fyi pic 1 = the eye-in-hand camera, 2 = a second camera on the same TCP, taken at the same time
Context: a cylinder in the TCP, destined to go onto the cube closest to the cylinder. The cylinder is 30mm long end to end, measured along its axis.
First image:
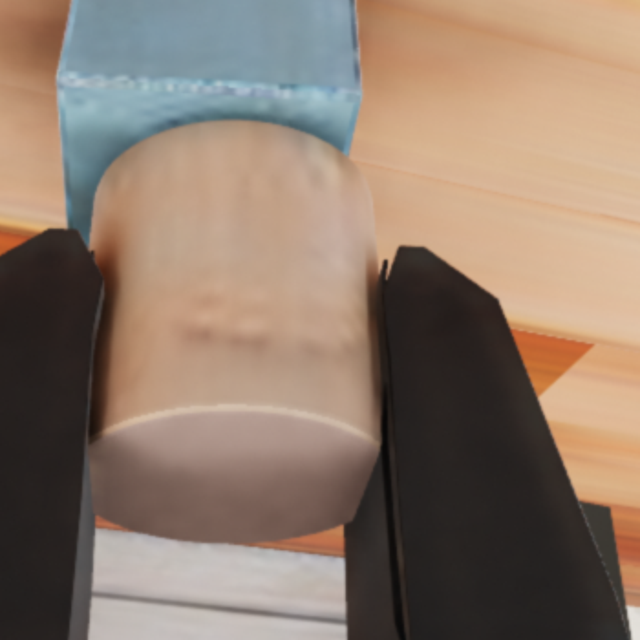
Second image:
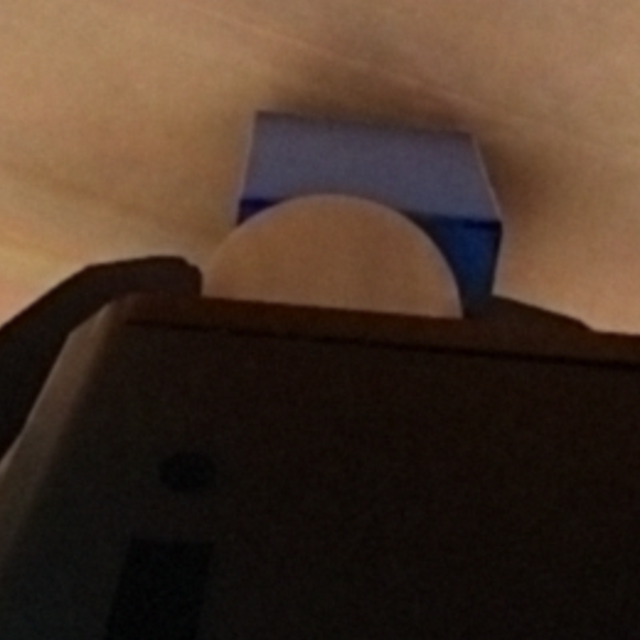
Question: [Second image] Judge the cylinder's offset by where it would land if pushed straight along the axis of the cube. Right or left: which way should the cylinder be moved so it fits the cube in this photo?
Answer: right

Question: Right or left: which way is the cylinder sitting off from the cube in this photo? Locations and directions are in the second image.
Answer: left

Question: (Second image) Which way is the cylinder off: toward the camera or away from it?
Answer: Toward the camera, 2.8 mm.

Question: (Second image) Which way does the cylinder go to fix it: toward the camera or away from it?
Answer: Away from the camera, 2.8 mm.

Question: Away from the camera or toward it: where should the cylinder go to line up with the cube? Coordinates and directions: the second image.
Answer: Away from it
